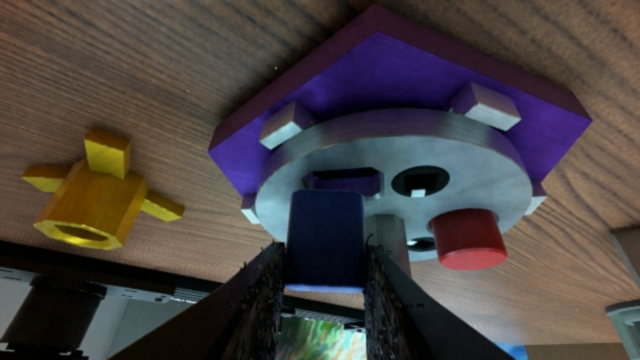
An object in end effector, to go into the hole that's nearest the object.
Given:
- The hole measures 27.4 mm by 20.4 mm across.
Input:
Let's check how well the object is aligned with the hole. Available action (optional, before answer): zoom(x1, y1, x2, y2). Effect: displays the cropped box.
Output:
zoom(230, 110, 430, 310)
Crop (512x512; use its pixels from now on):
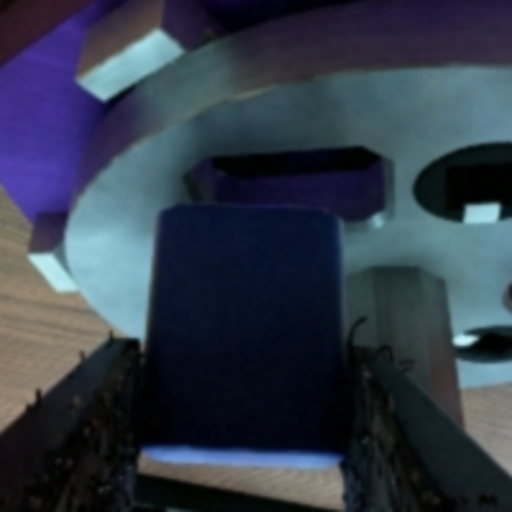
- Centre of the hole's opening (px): (291, 197)

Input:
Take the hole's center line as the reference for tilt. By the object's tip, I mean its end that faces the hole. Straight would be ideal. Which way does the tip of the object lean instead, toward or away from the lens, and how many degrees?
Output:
Toward the lens, 8.6°

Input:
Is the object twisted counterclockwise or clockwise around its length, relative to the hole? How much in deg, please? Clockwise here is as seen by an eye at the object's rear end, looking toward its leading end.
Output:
Clockwise, 11.3°

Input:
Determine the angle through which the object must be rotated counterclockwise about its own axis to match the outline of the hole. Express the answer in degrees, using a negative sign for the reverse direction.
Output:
+11.3
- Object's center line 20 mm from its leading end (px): (244, 365)
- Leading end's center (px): (248, 228)

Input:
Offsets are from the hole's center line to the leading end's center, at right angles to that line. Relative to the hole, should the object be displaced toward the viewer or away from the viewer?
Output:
Toward the viewer
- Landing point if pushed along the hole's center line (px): (249, 206)
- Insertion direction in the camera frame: [0.05, -0.83, 0.56]
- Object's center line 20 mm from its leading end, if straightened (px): (243, 358)
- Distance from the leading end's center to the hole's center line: 6.7 mm
